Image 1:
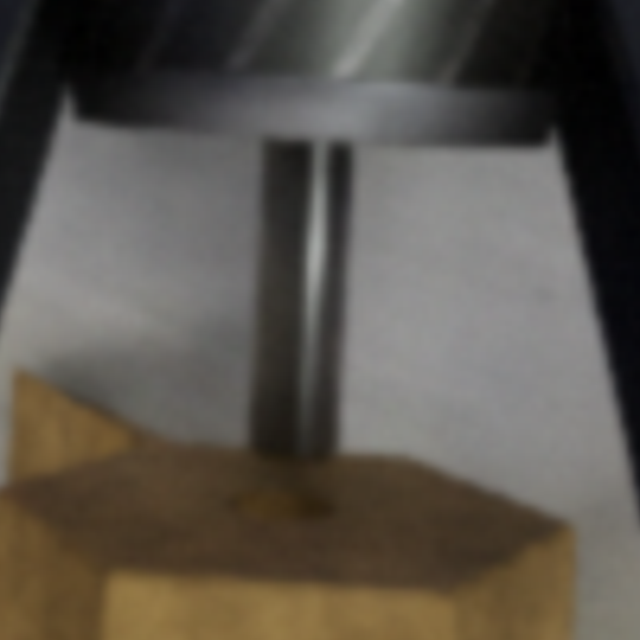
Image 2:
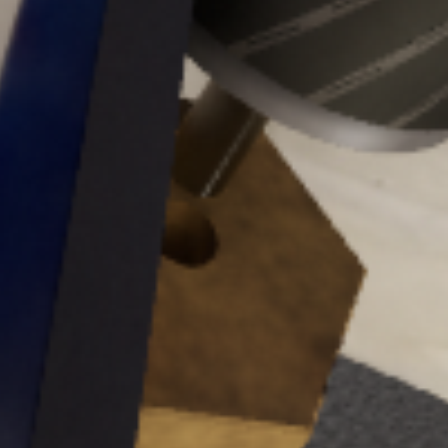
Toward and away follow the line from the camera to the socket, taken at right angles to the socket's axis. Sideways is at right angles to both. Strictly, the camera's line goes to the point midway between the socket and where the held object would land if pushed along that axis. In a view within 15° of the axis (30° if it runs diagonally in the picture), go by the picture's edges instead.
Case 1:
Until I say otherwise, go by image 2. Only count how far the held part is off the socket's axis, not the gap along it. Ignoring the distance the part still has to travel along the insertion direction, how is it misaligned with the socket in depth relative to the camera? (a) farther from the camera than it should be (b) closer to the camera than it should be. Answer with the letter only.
a
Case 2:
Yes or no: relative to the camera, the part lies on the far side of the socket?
Yes
